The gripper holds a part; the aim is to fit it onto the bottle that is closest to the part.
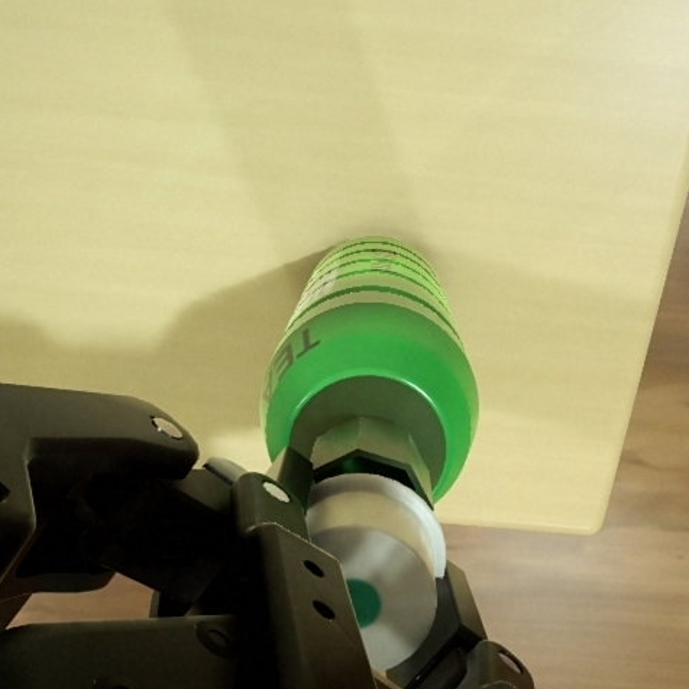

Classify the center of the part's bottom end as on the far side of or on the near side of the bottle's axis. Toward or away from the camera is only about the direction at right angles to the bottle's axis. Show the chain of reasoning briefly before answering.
Leading end at [359, 555], bottle at [363, 514]
Gap along the axis ≈ 4.9 mm
Pushed straight on, it lands at [360, 544]
Its miss has a component of 30.2 px to the far side
Scale that way ≈ 4.17 px/mm
Offset = 30.2 / 4.17 = 7.2 mm
Answer: far side

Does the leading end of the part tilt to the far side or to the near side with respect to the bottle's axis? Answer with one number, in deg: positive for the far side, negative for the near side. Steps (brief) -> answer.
If it were straight, the part would be seen about 30° from end-on
It's seen about 22° from end-on
Its back end leans 30 - 22 = 8° to the near side, so its leading end points to the far side
Answer: +8

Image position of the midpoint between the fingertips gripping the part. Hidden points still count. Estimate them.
[350, 544]

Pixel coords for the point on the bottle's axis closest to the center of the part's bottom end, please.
[363, 524]

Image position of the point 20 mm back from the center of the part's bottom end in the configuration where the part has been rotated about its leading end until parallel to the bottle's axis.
[356, 608]

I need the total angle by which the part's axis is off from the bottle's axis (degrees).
8 degrees

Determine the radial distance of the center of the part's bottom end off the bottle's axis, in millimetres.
7.3 mm
